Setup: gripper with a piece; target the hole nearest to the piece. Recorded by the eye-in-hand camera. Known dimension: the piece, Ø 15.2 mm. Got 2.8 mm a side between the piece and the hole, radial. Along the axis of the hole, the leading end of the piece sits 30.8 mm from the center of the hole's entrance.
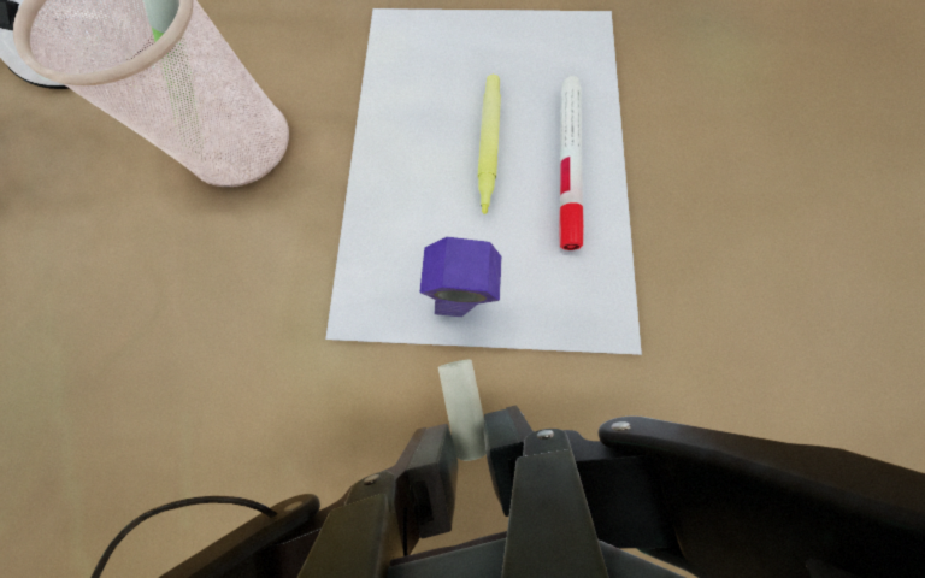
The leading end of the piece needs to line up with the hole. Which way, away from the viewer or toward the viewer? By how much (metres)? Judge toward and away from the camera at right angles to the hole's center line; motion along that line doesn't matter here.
Can't tell exactly from this view: somewhere between 0.007 m toward and 0.005 m away. I'd look again from closer, or from another side.

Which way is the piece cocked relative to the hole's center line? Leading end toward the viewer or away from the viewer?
Toward

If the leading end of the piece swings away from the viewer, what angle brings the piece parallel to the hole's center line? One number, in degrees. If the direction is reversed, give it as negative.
6.5

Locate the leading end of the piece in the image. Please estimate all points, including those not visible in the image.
(454, 363)

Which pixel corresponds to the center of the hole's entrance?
(460, 297)

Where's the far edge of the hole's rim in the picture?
(459, 301)

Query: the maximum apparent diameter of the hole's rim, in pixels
44

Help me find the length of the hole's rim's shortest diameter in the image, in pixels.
9

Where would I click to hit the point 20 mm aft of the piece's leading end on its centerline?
(464, 409)

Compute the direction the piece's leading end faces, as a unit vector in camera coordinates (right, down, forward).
[-0.21, -0.97, 0.12]

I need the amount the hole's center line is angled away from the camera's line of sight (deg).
78.1

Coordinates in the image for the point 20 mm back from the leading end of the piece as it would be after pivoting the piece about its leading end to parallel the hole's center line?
(451, 411)

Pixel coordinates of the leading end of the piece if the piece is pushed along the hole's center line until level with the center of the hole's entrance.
(460, 296)
